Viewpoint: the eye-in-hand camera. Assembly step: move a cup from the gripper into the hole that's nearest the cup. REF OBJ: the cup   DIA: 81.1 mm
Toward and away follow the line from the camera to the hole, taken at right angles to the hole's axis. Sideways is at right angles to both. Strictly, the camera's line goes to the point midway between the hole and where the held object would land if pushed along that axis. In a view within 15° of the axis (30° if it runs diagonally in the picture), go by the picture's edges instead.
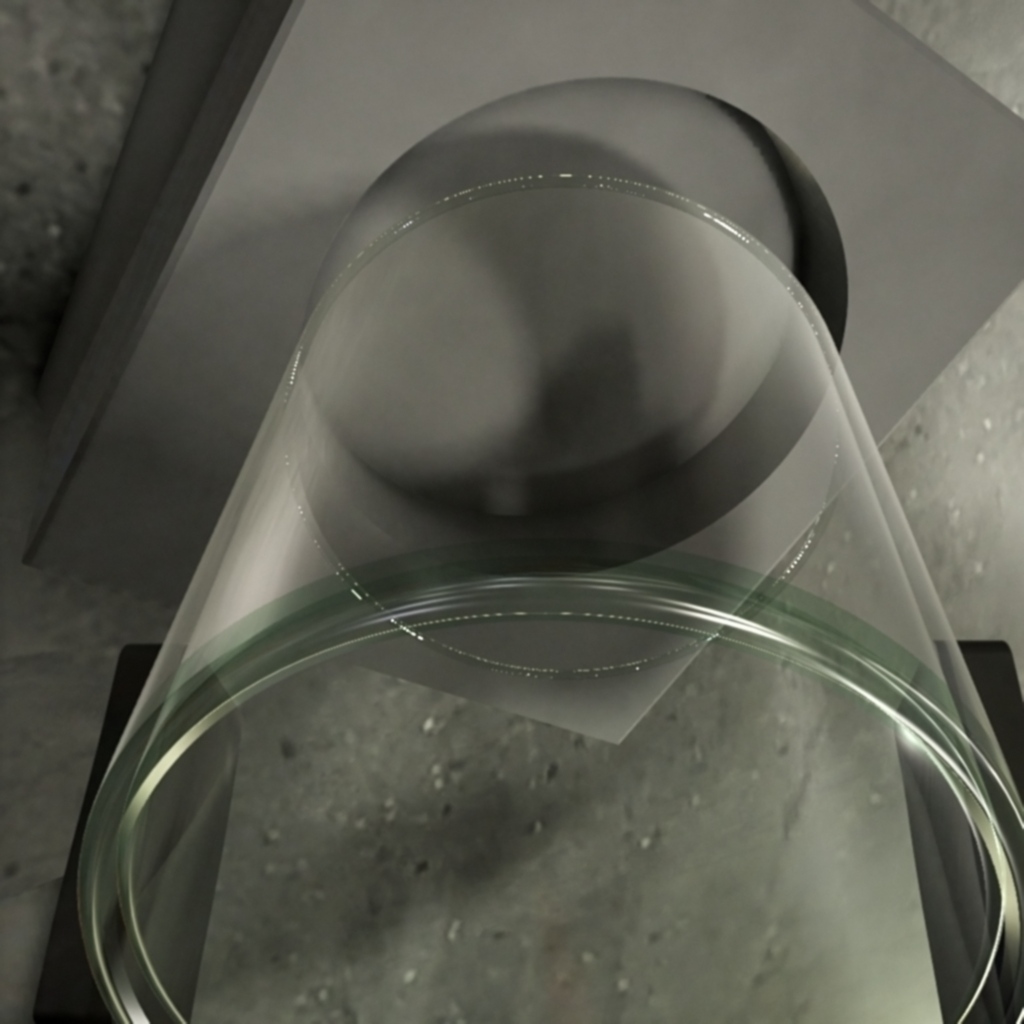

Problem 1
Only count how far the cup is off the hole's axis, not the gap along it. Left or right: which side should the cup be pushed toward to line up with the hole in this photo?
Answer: right
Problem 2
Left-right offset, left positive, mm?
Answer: 8 mm
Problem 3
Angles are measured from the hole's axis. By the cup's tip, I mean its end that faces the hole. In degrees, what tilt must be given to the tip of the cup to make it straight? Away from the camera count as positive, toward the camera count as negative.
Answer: -12°
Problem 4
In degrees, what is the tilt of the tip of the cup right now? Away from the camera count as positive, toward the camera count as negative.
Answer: +12°
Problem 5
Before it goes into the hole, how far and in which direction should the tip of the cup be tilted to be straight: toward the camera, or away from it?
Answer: 12° toward the camera
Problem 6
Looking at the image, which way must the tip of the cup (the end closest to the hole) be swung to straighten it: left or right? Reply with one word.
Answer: left
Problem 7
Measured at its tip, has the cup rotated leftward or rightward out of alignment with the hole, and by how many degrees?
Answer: Rightward, 10°
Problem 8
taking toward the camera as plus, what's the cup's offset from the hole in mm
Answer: -4 mm
